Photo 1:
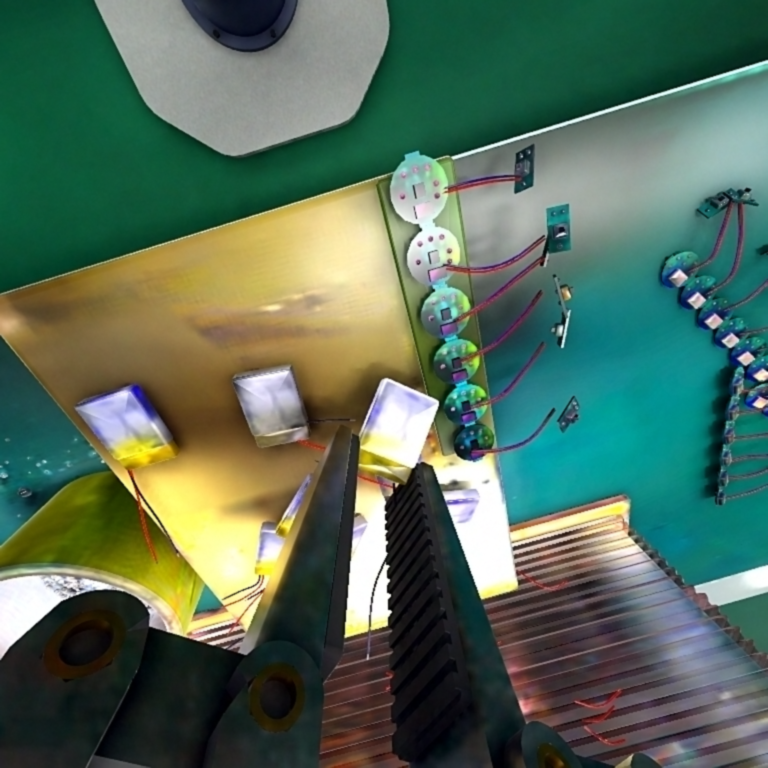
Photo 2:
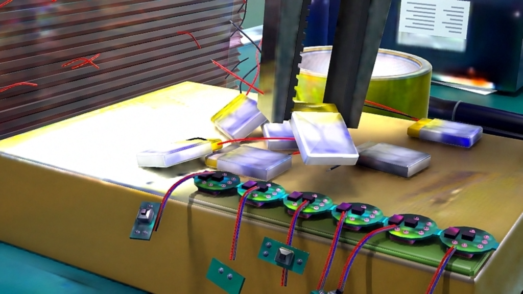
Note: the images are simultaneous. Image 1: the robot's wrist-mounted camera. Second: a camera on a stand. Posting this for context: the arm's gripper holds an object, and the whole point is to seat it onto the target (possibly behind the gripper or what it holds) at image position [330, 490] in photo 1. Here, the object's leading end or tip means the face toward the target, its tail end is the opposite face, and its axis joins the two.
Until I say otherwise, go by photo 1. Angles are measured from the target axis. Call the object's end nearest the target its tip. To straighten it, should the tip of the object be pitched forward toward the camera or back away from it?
The tip should be pitched forward toward the camera.
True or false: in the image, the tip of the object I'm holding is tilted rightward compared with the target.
False
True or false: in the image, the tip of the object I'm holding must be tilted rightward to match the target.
True
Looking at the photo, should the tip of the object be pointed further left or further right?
It should be pointed further right.
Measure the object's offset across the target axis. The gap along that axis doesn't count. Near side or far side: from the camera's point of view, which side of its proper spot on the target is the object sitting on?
Near side
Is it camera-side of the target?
Yes.
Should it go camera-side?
No.
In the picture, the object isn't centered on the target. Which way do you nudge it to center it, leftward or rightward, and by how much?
Leftward, 22.1 mm
